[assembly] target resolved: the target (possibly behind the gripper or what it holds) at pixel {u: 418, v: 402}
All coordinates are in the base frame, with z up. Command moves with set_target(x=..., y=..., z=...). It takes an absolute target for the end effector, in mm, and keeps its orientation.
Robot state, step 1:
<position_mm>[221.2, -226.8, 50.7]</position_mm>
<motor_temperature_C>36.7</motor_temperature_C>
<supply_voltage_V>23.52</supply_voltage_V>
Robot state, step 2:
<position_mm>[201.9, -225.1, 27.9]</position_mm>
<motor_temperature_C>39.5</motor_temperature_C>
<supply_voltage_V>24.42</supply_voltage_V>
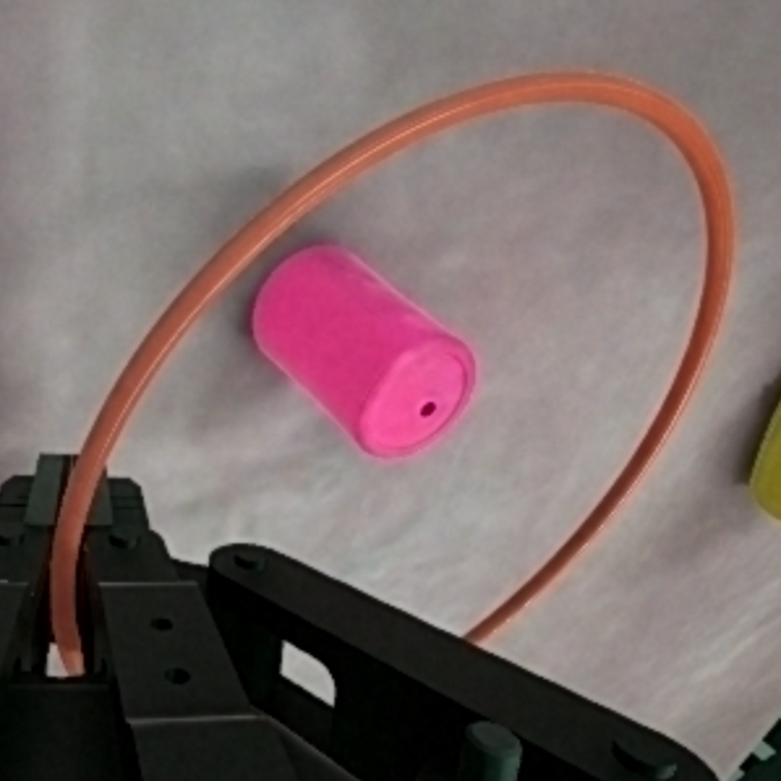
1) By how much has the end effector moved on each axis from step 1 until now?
[-19.3, 1.7, -22.8]
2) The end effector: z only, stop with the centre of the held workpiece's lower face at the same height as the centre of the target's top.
set_target(x=201.9, y=-225.1, z=18.4)
